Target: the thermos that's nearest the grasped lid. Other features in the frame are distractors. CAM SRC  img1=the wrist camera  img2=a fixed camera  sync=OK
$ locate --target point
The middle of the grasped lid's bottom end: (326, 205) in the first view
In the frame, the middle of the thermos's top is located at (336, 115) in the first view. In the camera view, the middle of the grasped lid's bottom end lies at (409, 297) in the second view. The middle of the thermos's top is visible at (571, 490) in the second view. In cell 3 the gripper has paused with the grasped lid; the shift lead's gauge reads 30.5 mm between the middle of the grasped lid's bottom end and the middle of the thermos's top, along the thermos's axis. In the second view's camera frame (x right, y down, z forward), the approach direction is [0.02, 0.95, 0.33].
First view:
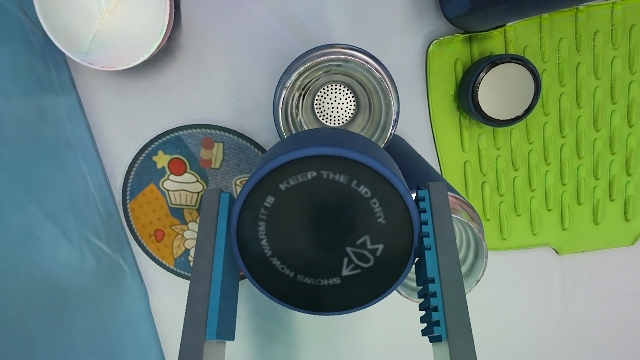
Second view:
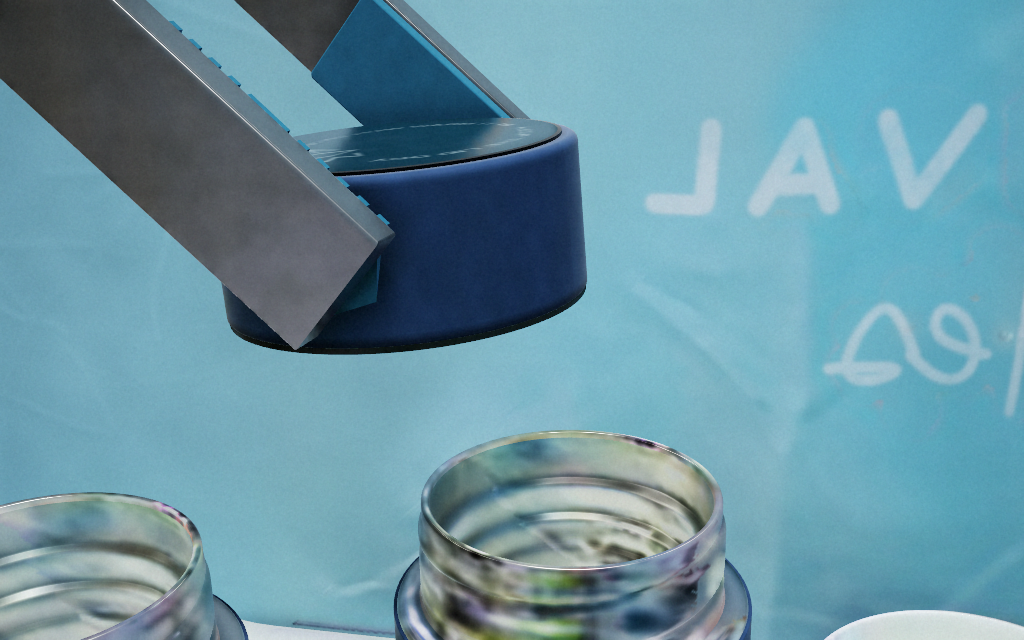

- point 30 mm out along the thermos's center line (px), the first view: (337, 124)
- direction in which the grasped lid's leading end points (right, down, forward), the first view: [0.04, -0.35, 0.94]
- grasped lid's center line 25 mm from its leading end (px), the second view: (393, 157)
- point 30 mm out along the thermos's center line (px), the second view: (570, 327)
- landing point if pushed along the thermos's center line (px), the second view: (417, 453)
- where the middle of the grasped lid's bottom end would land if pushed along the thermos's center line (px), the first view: (327, 183)
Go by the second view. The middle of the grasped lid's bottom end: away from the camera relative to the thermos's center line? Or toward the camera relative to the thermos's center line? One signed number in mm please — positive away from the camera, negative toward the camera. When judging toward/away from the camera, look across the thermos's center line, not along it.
16.8
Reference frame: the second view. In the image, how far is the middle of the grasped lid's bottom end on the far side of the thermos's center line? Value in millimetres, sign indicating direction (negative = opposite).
16.8
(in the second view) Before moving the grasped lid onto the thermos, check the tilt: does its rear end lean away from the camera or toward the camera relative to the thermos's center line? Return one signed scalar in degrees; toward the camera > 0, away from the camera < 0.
-2.6
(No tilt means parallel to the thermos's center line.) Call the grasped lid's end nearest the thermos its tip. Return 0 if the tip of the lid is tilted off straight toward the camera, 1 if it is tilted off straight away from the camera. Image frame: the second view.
0
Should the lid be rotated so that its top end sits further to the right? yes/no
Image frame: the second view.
yes
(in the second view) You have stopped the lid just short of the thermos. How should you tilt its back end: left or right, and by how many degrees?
Right, 3.6°
